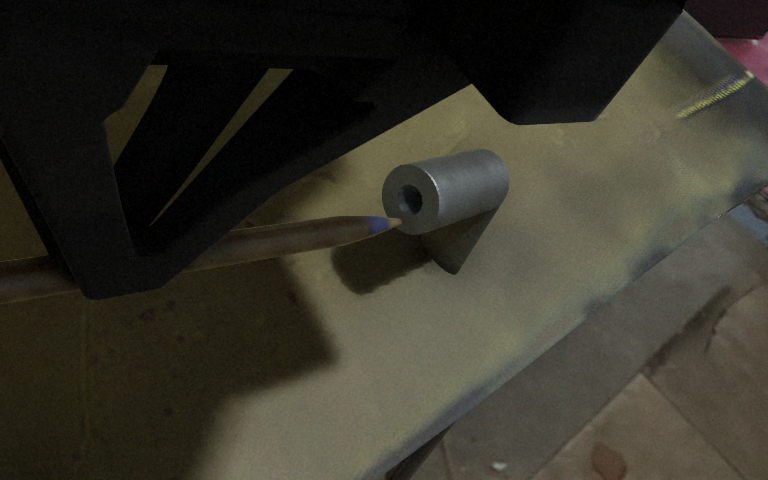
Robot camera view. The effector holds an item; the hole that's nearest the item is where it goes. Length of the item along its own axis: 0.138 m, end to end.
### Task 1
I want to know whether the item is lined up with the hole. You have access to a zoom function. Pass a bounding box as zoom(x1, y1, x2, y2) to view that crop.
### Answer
zoom(260, 100, 430, 270)
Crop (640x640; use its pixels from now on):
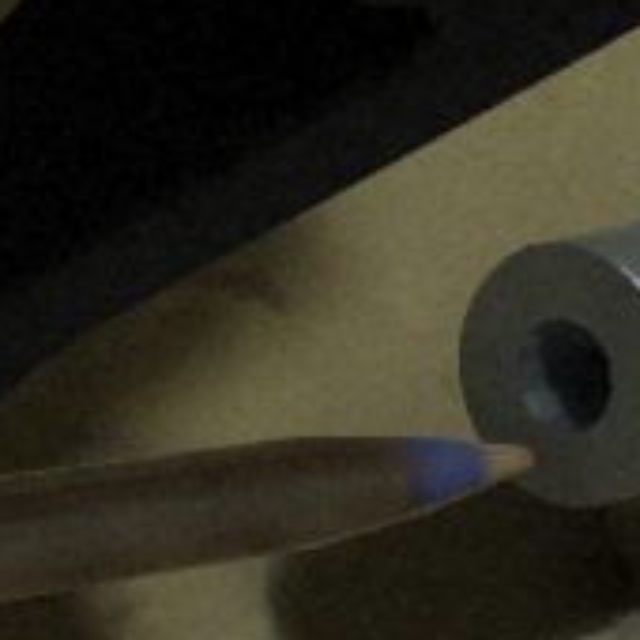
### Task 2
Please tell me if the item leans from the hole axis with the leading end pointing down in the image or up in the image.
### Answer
down
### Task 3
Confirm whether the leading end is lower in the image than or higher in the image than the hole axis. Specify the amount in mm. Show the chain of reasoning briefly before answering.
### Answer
Leading end at [524, 458], hole at [563, 376]
Gap along the axis ≈ 4.2 mm
Pushed straight in, it lands at [561, 446]
Its miss has a component of 66.7 px down in the image
Scale that way ≈ 14.61 px/mm
Offset = 66.7 / 14.61 = 4.6 mm
So: lower, 4.6 mm
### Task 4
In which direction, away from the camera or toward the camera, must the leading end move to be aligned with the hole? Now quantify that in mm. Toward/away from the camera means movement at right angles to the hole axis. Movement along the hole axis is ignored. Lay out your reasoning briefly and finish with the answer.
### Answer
Leading end at [524, 458], hole at [563, 376]
Gap along the axis ≈ 4.2 mm
Pushed straight in, it lands at [561, 446]
Its miss has a component of 22.0 px away from the camera
Scale that way ≈ 11.55 px/mm
Offset = 22.0 / 11.55 = 1.9 mm
So: toward, 1.9 mm
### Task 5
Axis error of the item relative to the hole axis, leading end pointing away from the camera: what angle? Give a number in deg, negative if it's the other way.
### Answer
-8
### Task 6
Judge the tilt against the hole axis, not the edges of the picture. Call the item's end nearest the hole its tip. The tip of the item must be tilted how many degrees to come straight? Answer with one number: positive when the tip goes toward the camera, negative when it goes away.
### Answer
-8°
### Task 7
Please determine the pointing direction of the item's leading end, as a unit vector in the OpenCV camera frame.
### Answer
[0.74, -0.13, 0.66]
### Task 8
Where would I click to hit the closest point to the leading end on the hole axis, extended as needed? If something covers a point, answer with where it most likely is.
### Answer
[526, 387]
